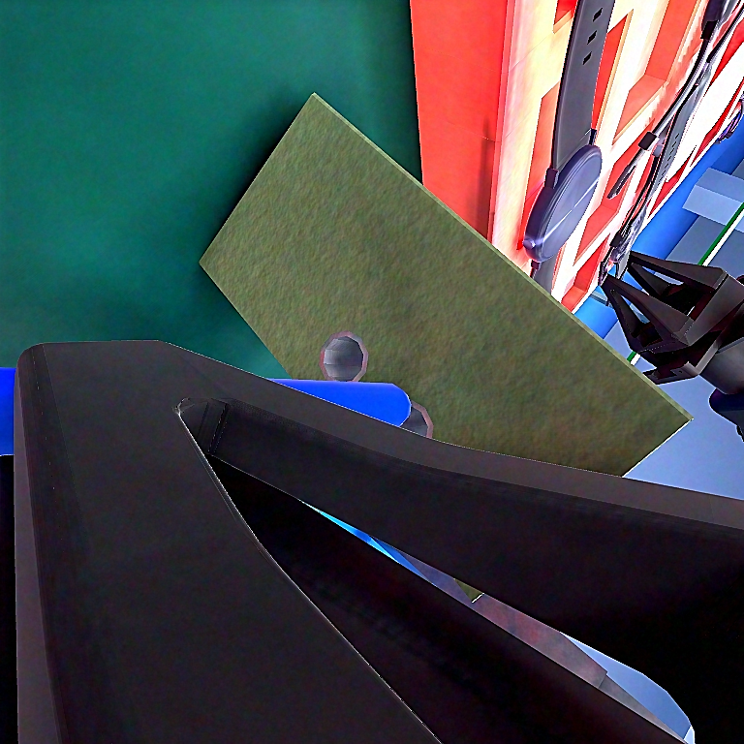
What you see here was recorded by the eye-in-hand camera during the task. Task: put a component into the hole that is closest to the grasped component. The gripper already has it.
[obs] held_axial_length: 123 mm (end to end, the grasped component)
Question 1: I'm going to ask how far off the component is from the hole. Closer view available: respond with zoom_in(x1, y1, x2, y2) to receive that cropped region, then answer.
zoom_in(290, 320, 480, 510)
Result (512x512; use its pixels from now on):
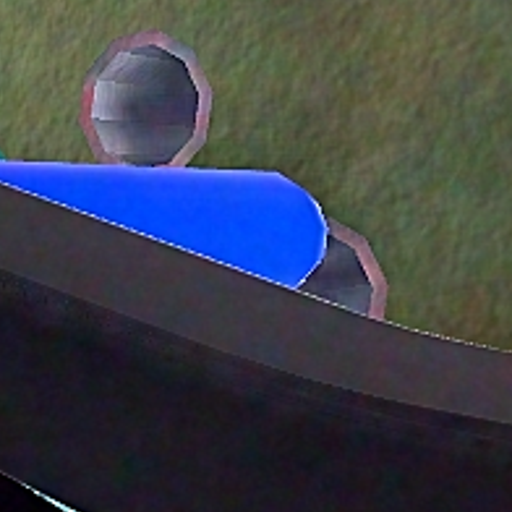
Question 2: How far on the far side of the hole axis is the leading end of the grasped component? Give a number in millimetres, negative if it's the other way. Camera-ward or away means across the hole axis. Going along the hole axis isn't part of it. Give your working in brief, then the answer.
Leading end at [293, 234], hole at [309, 295]
Gap along the axis ≈ 9.0 mm
Pushed straight in, it lands at [347, 231]
Its miss has a component of 45.4 px to the near side
Scale that way ≈ 13.28 px/mm
Offset = 45.4 / 13.28 = 3.4 mm
=> -3.4
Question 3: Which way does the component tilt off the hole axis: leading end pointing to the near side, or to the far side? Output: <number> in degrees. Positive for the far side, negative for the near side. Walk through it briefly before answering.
Leading end at [293, 234]
10 mm back along its center line: [182, 236]
If it were straight, that would be at [219, 239]
The difference has a component of 39.2 px to the far side
At about 15.46 px/mm, that's 39.2 / 15.46 = 2.5 mm
Its rear end leans asin(2.5 / 10) = 14° that way, so its leading end points to the near side
=> -14
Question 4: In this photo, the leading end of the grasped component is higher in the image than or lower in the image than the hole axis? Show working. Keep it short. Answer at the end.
Leading end at [293, 234], hole at [309, 295]
Gap along the axis ≈ 9.0 mm
Pushed straight in, it lands at [347, 231]
Its miss has a component of 59.6 px toward the top of the picture
Scale that way ≈ 14.48 px/mm
Offset = 59.6 / 14.48 = 4.1 mm
=> higher
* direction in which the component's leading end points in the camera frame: [0.67, 0.04, 0.74]
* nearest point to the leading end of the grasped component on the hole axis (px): [252, 305]
